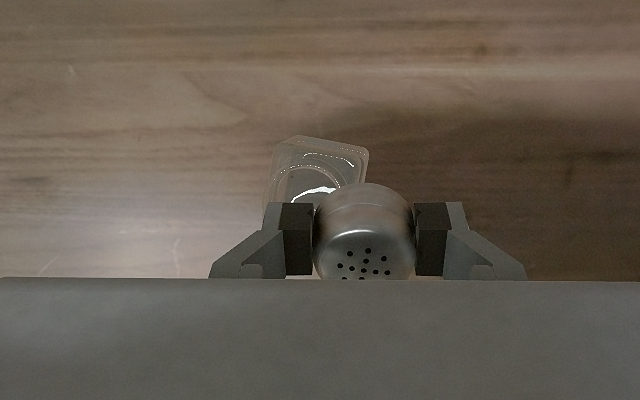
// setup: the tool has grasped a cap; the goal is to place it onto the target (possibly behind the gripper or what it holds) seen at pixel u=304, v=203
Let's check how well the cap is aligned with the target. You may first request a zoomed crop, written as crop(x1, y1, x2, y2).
crop(250, 70, 550, 370)
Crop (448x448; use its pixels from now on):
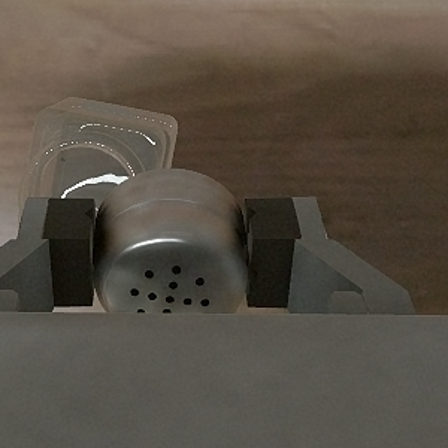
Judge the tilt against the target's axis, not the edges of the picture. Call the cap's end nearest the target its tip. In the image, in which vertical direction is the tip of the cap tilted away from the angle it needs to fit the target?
Up
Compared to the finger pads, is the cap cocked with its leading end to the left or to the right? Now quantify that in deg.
Right, 1 deg
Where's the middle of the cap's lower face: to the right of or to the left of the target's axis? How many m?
Right, 0.0207 m
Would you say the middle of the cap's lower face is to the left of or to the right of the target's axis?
Right
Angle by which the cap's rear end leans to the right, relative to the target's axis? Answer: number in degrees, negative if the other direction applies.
1
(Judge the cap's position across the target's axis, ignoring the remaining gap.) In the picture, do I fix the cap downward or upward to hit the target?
Fix it upward in the picture.
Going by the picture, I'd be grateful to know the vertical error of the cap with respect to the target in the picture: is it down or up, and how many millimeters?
Down, 5.1 mm
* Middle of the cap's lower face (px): [169, 231]
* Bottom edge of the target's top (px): [81, 263]
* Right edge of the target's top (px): [146, 200]
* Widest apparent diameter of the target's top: 129 px
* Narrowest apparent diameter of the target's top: 125 px
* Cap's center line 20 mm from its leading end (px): [169, 291]
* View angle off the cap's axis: 36 deg
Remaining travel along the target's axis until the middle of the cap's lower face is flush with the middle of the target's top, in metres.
Can't tell exactly from nearly end-on: probably 0.0100 to 0.0310 m. A look from the side would help.
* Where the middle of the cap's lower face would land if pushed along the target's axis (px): [169, 222]
